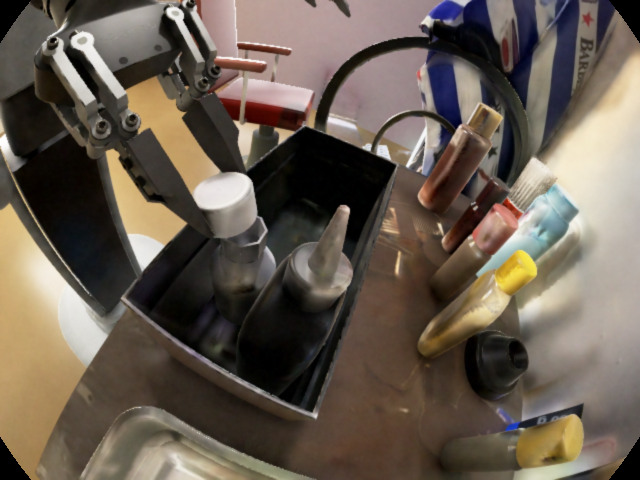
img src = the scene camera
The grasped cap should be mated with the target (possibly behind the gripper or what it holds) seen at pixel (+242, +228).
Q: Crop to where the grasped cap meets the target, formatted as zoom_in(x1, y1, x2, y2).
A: zoom_in(160, 150, 290, 280)
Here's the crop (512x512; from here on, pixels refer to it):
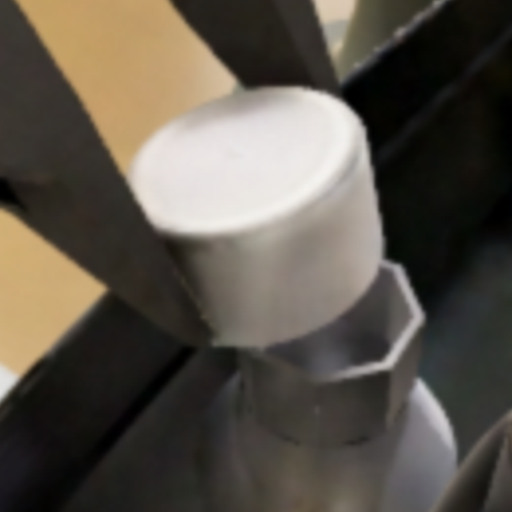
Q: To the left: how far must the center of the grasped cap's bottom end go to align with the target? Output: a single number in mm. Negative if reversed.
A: -8.0
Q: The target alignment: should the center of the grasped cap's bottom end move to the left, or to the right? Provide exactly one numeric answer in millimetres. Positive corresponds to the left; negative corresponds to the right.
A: -8.0
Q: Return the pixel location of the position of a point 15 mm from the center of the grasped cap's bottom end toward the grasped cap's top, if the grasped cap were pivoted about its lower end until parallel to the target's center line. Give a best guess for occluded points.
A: [267, 180]
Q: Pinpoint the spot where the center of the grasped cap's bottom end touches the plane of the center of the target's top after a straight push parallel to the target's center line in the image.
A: [270, 294]
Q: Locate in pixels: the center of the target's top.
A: [326, 308]
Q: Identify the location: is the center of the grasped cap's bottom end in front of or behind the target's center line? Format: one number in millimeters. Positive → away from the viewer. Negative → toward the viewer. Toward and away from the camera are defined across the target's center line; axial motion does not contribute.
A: 2.7
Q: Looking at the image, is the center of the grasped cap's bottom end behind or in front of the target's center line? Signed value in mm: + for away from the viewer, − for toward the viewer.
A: 2.7
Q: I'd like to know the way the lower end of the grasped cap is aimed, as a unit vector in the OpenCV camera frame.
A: [0.00, 0.66, 0.75]
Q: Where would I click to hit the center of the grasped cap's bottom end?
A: [269, 263]
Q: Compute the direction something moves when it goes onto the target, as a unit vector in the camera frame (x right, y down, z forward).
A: [-0.23, 0.64, 0.73]
